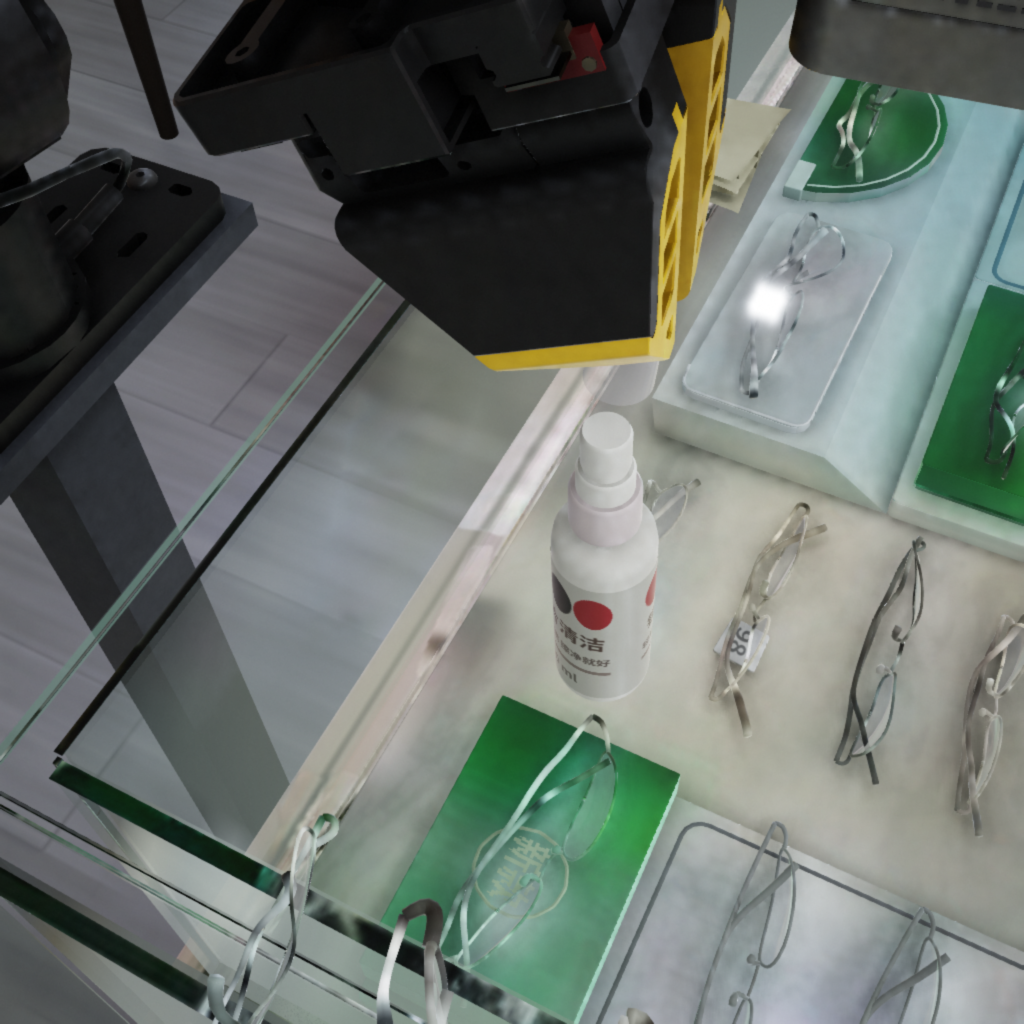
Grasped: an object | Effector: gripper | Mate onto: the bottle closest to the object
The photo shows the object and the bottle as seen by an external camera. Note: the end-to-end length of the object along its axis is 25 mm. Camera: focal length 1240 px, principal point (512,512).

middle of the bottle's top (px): (606,429)
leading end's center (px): (618,377)
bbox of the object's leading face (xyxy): [582, 350, 654, 405]
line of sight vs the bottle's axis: 40°
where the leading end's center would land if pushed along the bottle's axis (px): (616,423)
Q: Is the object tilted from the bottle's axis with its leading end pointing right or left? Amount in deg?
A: left, 6°
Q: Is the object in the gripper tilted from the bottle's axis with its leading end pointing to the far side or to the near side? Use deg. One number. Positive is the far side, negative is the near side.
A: +2
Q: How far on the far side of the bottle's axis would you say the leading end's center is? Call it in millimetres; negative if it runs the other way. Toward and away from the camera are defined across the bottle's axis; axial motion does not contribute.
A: +2.2
